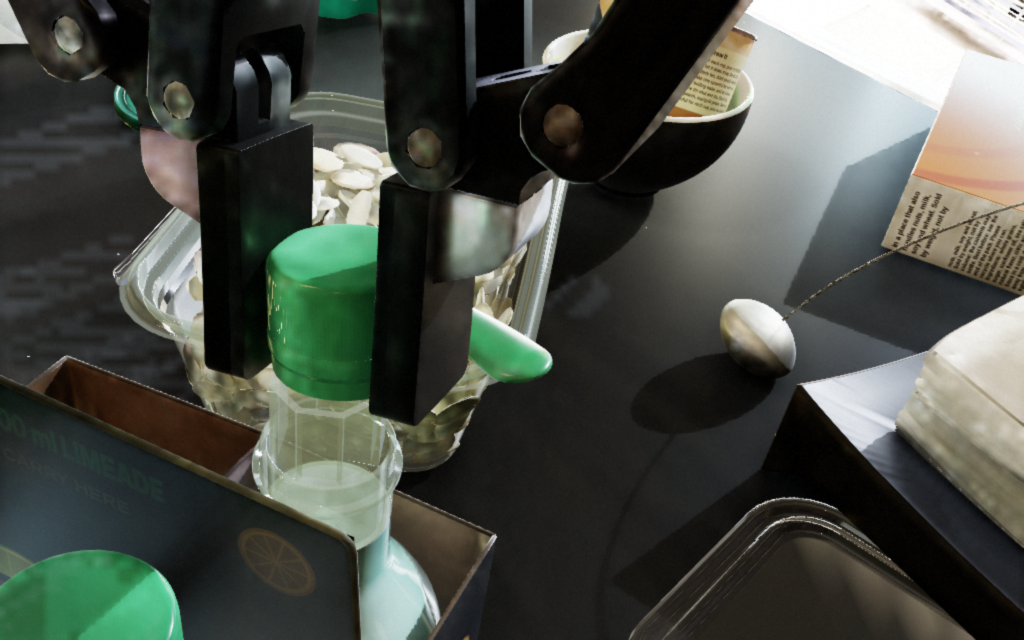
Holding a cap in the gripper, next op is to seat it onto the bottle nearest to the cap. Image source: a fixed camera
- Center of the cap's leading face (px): (347, 360)
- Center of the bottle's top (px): (330, 377)
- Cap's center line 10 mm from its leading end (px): (346, 307)
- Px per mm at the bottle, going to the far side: 3.9
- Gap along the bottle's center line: 4 mm
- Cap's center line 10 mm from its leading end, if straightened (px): (349, 312)
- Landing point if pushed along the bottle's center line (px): (346, 377)
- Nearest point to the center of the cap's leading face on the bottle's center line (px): (330, 360)
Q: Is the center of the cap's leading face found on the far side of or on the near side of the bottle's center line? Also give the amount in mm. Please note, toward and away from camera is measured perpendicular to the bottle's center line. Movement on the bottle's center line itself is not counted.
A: 0 mm
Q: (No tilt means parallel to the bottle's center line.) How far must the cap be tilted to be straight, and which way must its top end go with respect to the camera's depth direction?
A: 8 degrees, top end toward the camera
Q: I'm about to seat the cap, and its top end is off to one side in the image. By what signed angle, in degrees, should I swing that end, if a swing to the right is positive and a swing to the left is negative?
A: 2°
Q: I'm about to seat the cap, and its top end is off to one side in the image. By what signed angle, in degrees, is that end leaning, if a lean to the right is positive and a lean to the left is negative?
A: -2°
